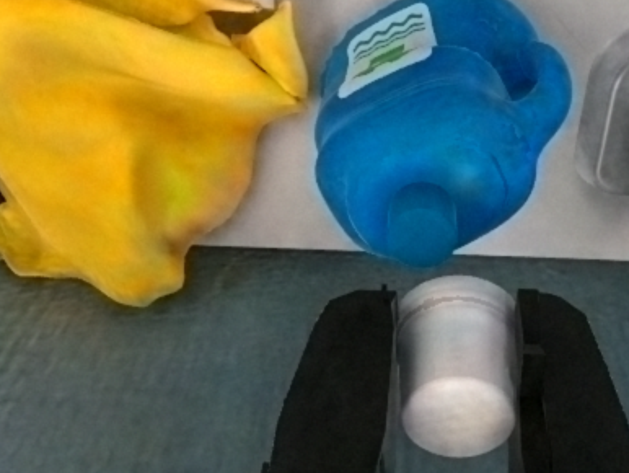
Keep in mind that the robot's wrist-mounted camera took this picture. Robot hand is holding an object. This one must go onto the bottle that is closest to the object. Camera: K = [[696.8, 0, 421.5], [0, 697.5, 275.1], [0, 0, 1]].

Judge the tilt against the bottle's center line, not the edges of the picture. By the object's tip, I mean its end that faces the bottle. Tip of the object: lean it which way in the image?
Left
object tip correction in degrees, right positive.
-2
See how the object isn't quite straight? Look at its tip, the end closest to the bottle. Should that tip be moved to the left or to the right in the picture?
Left
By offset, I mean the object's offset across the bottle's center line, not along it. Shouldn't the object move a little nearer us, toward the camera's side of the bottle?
Yes
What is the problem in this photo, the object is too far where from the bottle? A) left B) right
B
